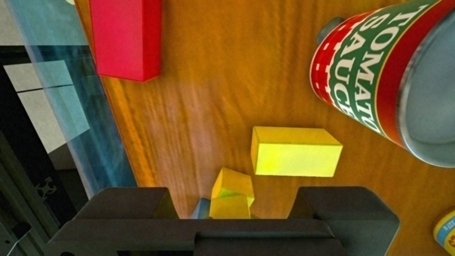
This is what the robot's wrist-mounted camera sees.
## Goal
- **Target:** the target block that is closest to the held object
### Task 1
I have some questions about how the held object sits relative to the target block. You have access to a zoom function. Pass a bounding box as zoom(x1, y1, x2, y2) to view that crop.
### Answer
zoom(200, 150, 300, 250)
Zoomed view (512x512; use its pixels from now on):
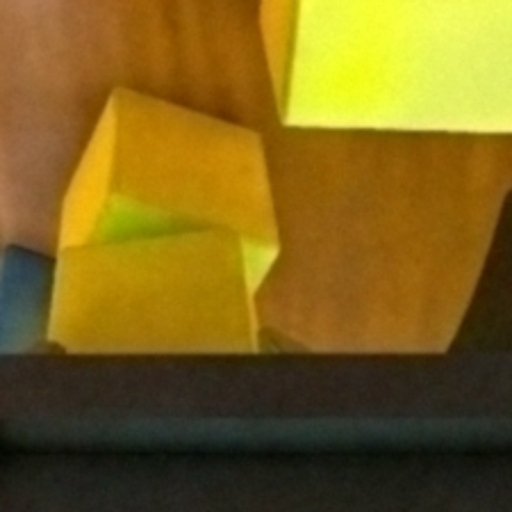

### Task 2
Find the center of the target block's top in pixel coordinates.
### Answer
(163, 287)

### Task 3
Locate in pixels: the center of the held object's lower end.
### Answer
(164, 304)

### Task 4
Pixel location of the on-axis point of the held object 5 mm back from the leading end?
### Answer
(164, 330)

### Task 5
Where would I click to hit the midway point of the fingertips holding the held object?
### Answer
(160, 351)

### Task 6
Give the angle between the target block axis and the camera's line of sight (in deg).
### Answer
46°

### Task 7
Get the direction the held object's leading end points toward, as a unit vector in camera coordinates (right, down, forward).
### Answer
[0.02, -0.42, 0.91]

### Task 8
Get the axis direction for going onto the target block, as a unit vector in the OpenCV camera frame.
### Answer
[0.01, -0.40, 0.92]

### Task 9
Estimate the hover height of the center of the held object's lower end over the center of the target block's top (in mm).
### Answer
1.1 mm

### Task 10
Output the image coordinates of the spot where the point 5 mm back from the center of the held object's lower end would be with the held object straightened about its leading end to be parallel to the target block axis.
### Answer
(165, 330)

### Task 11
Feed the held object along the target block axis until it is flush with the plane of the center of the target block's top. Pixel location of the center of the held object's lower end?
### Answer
(164, 299)

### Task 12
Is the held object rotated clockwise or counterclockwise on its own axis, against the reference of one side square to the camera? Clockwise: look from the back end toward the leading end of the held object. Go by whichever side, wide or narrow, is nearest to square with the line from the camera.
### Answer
counterclockwise

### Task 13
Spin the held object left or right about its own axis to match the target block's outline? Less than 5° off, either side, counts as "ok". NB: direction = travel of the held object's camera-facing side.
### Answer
right

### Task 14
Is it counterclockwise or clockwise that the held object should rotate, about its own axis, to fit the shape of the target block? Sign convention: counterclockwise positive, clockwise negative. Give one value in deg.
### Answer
-31

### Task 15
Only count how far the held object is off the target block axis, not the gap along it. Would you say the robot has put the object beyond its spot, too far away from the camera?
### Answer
Yes

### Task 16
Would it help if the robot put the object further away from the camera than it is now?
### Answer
No

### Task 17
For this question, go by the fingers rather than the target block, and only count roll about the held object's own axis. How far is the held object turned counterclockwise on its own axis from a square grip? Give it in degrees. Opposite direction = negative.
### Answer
9

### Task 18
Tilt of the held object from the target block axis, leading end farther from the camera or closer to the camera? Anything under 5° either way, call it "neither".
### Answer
neither

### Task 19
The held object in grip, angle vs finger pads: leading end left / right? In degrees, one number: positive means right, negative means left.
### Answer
0
